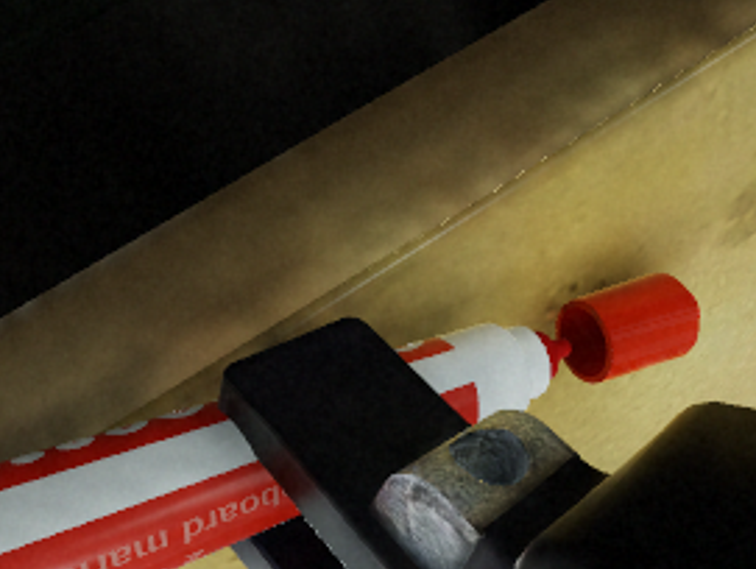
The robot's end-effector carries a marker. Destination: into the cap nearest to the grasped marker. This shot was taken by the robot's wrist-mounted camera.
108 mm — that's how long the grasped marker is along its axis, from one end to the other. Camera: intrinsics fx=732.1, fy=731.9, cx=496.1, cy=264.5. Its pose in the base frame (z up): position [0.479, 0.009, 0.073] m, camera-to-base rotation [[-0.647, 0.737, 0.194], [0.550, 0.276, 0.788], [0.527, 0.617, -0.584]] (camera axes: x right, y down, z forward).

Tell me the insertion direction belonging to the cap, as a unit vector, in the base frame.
[-0.56, 0.83, 0.00]
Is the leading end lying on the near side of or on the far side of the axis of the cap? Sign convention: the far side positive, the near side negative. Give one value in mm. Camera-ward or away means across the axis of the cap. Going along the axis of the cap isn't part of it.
-4.2
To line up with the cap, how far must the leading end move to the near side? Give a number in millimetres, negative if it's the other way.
-4.2
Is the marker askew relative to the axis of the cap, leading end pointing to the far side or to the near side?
far side
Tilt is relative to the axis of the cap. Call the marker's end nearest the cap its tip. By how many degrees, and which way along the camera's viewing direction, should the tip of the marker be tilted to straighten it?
7° toward the camera
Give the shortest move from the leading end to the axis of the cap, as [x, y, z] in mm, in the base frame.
[2.9, 2.0, -2.2]
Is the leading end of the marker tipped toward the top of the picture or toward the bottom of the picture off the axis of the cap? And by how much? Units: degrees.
1 deg up
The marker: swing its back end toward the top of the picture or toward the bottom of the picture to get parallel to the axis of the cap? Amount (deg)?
1 deg up
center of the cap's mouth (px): (582, 342)
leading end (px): (564, 346)
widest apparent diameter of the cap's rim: 72 px
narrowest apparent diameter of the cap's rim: 44 px
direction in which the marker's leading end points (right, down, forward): [0.75, -0.18, 0.64]
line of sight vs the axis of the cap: 52 deg
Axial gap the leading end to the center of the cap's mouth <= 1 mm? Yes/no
no
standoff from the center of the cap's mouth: 7.3 mm
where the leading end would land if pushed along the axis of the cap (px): (595, 336)
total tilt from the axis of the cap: 7 deg
